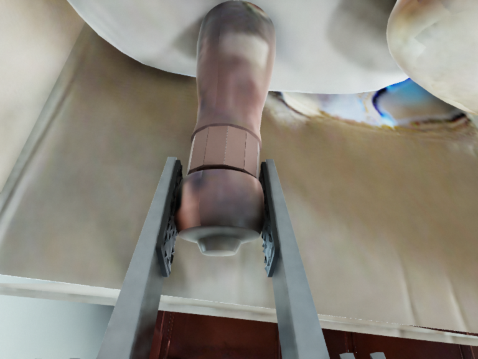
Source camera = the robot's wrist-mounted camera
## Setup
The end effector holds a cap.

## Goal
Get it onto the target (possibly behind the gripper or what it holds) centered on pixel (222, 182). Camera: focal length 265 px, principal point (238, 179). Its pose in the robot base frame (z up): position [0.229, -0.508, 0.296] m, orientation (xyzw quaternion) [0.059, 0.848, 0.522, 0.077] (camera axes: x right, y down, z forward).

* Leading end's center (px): (220, 187)
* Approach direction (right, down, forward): [0.07, -0.89, 0.44]

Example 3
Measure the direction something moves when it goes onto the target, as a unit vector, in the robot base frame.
[0.00, 0.00, -1.00]

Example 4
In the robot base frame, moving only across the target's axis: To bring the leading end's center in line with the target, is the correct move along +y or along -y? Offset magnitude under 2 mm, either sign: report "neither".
neither

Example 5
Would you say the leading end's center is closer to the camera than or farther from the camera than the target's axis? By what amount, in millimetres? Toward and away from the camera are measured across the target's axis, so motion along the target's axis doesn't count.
0 mm

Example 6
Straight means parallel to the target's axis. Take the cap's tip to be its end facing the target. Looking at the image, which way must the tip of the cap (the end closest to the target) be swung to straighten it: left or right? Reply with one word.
right

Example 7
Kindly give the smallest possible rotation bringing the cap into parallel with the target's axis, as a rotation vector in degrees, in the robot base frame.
[1, 4, 0]
